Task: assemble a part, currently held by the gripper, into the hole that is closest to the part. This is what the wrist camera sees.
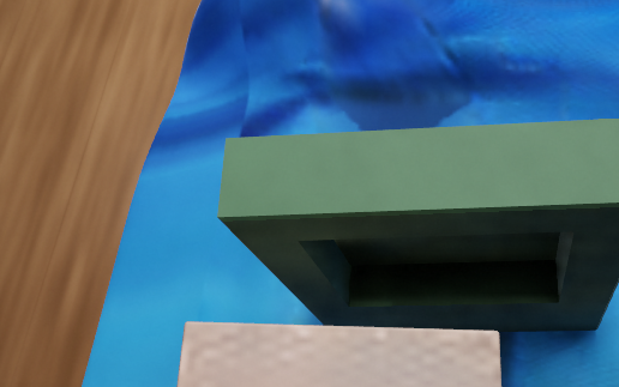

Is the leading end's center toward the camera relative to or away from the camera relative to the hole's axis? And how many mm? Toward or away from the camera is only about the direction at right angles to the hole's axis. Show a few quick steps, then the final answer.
Leading end at (341, 353), hole at (443, 275)
Gap along the axis ≈ 22.1 mm
Pushed straight in, it lands at (344, 255)
Its miss has a component of 18.7 px toward the camera
Scale that way ≈ 1.19 px/mm
Offset = 18.7 / 1.19 = 15.7 mm
=> Toward, 15.7 mm
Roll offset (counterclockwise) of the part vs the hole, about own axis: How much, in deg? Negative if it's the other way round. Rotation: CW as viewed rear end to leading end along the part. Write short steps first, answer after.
Across its leading end, its midline runs from (206, 349) to (473, 357)
Matched to the hole, that would run from (213, 354) to (475, 352)
So it's rolled about 12° clockwise
=> -12
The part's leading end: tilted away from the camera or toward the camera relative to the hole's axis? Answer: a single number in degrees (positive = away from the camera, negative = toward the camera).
0
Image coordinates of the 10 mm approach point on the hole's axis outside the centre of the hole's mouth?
(444, 315)
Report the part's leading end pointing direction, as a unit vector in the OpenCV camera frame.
[0.02, -0.91, 0.41]
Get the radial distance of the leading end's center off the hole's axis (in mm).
28.2 mm
